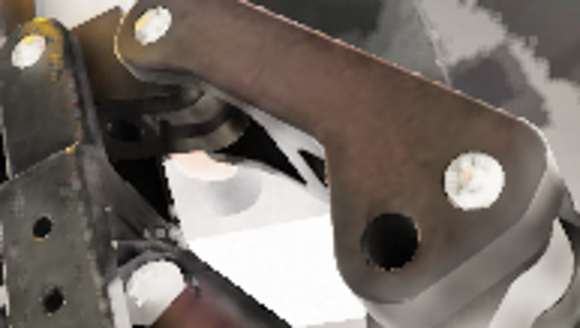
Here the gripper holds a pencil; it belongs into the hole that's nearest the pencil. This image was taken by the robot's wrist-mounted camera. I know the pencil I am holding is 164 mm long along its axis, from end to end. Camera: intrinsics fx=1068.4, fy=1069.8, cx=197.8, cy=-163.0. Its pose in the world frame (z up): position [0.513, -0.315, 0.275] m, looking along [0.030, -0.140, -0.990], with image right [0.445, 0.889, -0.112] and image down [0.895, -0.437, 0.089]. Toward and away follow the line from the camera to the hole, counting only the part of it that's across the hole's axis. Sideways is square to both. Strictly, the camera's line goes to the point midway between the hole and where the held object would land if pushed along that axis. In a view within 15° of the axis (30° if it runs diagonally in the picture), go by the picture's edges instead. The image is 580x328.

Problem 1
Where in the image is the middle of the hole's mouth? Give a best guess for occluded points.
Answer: [233, 190]

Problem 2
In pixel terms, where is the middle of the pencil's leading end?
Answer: [221, 170]

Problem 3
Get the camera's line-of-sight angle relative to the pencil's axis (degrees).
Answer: 36°

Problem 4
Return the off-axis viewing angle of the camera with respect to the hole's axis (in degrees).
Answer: 42°

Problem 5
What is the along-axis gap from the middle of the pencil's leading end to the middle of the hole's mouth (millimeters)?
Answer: 5.0 mm

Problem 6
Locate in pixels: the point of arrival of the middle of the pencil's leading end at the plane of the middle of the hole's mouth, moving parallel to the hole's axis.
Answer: [230, 182]

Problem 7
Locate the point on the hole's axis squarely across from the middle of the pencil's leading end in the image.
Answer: [223, 178]

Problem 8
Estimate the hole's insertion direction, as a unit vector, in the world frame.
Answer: [0.87, 0.00, -0.50]

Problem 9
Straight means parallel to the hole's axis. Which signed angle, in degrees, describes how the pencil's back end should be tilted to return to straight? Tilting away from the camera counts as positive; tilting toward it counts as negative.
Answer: +8°

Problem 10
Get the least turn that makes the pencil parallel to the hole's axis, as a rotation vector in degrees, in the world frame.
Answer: [0, -8, 0]

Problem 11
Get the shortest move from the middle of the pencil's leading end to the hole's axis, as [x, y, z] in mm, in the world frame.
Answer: [1.2, 0.3, 2.1]
